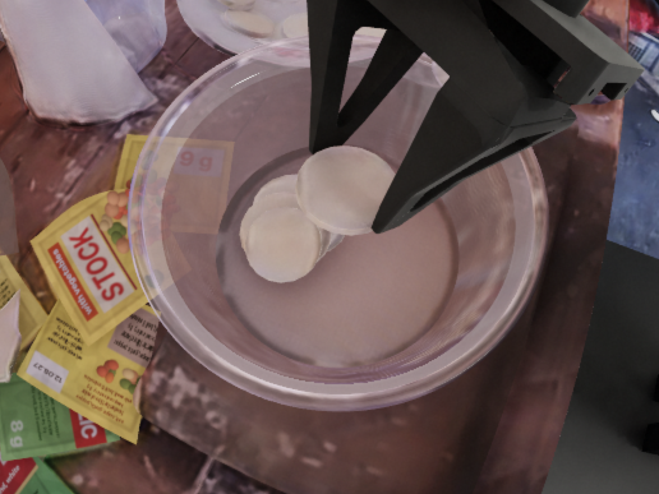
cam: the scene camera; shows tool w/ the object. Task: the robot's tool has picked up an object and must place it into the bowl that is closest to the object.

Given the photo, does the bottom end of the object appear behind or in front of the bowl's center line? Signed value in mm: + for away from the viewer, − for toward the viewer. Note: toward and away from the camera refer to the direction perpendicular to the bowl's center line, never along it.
-6.8
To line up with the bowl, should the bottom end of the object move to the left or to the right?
left
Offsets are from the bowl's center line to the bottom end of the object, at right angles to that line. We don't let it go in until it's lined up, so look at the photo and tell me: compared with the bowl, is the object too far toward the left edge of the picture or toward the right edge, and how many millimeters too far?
Toward the right edge, 3.4 mm
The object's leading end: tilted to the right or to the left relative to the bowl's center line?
left
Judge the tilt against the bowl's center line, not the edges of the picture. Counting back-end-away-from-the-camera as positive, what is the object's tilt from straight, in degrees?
6 degrees
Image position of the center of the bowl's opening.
(338, 183)
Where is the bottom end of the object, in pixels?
(346, 192)
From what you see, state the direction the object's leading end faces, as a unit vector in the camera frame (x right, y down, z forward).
[-0.23, 0.65, 0.73]
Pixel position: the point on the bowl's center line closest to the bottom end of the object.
(339, 176)
